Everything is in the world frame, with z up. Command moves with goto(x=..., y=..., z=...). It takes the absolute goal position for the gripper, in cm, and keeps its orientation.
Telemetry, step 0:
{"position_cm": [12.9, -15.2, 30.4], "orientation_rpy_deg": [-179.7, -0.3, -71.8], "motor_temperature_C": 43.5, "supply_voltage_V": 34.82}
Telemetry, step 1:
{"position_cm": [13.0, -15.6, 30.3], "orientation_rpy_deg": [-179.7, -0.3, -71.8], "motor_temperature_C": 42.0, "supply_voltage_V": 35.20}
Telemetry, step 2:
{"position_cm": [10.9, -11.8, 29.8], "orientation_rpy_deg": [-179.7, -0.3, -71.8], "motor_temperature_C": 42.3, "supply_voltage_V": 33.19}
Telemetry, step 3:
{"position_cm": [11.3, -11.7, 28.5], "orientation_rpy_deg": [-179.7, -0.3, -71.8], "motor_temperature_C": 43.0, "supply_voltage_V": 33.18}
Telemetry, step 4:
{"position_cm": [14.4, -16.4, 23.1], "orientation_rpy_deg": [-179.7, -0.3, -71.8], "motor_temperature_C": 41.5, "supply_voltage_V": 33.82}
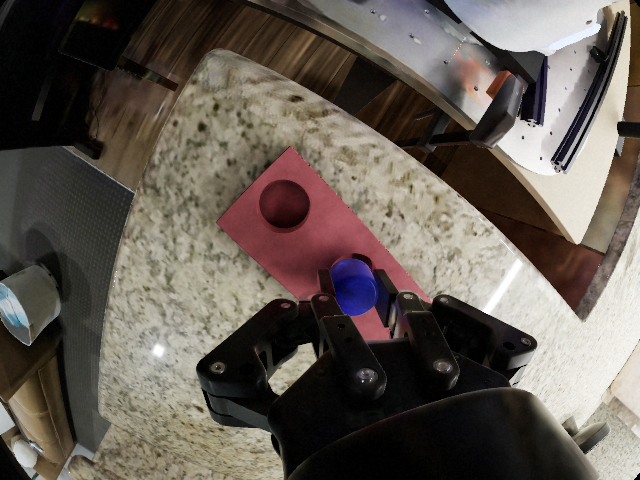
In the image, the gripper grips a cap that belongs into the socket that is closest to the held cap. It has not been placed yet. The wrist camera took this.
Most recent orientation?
[-179.7, -0.3, -71.8]

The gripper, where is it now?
[14.4, -16.4, 23.1]

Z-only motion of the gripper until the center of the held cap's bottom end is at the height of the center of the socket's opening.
goto(x=14.4, y=-16.4, z=22.3)
